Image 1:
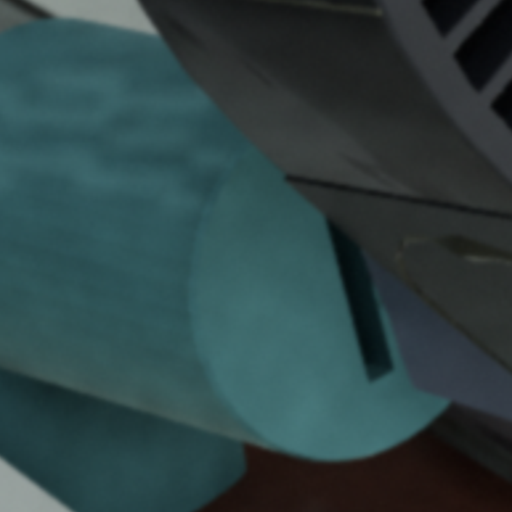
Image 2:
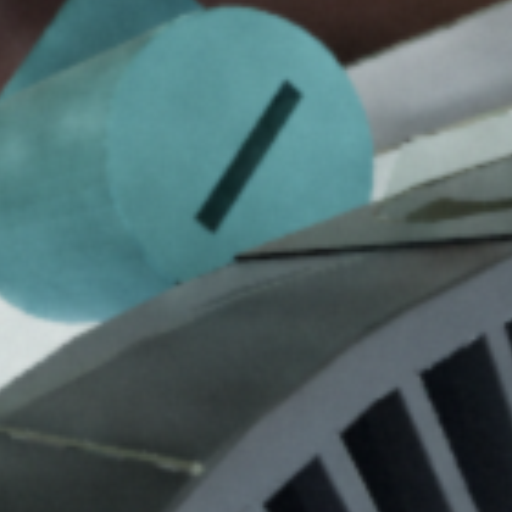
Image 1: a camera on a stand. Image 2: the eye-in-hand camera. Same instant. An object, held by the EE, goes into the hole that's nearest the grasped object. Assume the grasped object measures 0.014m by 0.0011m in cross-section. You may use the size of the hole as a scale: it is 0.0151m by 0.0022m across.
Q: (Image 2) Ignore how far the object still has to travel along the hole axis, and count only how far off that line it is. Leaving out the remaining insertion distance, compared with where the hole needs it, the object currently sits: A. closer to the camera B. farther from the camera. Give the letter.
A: B
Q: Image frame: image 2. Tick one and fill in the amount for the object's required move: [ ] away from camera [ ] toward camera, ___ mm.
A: Toward camera, 1.5 mm
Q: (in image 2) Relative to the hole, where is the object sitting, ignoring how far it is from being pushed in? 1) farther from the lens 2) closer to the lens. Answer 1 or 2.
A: 1
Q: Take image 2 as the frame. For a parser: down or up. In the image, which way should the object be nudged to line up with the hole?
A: up
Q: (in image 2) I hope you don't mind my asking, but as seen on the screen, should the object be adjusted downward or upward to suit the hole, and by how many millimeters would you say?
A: Upward, 7.5 mm
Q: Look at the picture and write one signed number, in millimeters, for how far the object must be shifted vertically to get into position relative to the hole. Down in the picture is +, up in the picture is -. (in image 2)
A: -7.5 mm
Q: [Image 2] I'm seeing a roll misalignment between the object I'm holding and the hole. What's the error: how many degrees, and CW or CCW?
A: 8.0° CCW
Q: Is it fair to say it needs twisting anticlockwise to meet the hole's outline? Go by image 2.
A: No
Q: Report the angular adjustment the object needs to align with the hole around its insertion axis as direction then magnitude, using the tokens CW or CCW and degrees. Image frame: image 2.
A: CW 8.0
